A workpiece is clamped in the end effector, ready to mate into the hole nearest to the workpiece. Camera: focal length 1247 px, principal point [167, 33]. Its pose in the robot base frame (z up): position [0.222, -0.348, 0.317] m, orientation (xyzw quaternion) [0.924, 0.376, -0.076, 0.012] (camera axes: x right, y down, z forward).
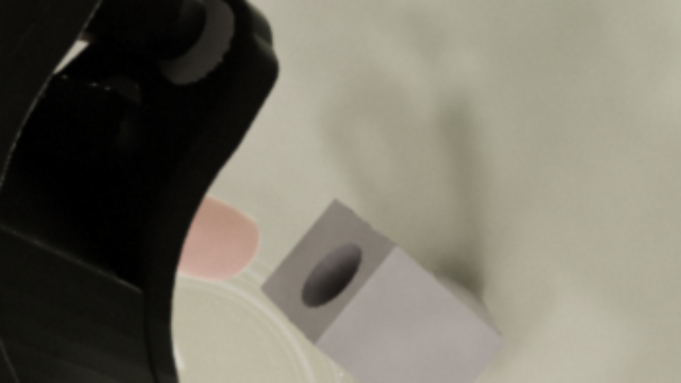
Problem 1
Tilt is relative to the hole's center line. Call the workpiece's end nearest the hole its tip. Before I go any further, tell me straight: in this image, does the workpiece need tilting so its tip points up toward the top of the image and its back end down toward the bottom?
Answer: No
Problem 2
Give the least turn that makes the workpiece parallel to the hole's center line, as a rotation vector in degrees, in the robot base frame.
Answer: [-3, -21, -4]
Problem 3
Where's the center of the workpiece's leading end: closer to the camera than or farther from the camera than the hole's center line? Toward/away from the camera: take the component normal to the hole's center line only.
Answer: closer
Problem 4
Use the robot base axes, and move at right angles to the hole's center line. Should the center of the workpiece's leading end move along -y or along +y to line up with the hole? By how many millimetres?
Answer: 4 mm +y
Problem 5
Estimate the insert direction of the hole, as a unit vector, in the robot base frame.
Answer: [0.82, 0.00, -0.57]
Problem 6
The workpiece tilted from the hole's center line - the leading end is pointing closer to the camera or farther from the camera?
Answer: farther
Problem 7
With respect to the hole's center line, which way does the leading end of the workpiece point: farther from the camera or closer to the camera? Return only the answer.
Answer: farther
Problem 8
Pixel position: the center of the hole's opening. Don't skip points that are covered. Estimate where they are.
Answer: [331, 275]
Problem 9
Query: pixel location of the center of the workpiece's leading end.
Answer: [244, 254]
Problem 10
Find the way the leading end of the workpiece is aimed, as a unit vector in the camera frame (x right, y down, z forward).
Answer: [0.57, 0.36, 0.74]
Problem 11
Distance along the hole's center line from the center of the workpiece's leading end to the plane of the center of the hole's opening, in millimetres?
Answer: 35 mm
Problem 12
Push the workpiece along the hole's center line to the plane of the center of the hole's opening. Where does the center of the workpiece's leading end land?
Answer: [360, 347]
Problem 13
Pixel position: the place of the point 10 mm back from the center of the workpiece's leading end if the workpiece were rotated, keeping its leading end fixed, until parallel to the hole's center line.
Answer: [208, 226]
